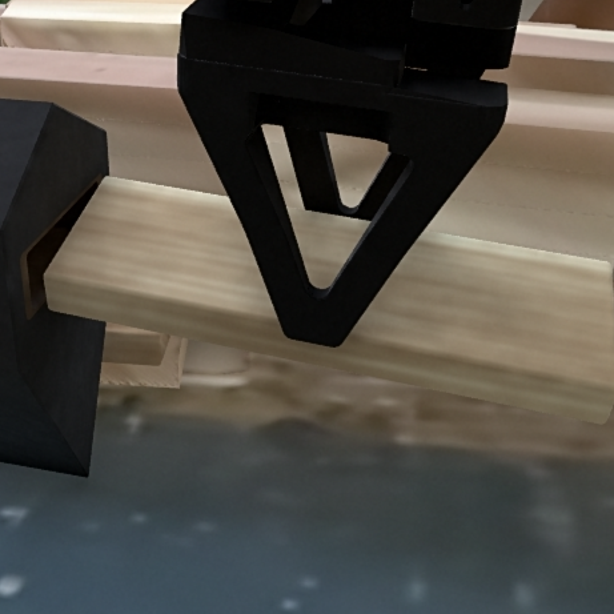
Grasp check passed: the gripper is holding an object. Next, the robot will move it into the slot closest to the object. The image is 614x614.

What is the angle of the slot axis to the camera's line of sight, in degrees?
67.5°
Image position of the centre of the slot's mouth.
(67, 241)
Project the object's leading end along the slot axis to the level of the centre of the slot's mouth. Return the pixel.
(71, 238)
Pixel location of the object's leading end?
(77, 239)
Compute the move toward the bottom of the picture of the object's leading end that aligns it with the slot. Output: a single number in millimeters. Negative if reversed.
0.9
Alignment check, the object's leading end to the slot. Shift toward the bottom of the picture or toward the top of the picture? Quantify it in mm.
down, 0.9 mm
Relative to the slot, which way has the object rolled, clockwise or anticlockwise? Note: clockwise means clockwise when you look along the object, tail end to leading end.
anticlockwise
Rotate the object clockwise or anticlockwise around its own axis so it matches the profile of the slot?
clockwise
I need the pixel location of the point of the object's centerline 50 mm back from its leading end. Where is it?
(242, 270)
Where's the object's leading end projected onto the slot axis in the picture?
(73, 242)
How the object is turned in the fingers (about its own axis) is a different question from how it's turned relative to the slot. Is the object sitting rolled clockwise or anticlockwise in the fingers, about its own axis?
anticlockwise
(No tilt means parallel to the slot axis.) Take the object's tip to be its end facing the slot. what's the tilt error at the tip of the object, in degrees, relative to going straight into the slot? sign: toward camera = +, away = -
+1.8°
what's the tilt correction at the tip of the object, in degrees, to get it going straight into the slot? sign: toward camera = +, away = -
-1.8°
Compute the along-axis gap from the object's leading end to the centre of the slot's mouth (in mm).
1.9 mm
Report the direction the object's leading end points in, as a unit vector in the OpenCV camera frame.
[-0.96, -0.17, 0.22]
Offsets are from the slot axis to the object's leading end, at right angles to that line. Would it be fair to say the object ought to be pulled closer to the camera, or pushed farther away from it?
pulled
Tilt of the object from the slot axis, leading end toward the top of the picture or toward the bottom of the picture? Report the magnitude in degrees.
up, 3.9°
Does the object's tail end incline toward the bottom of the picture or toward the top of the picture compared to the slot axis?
down
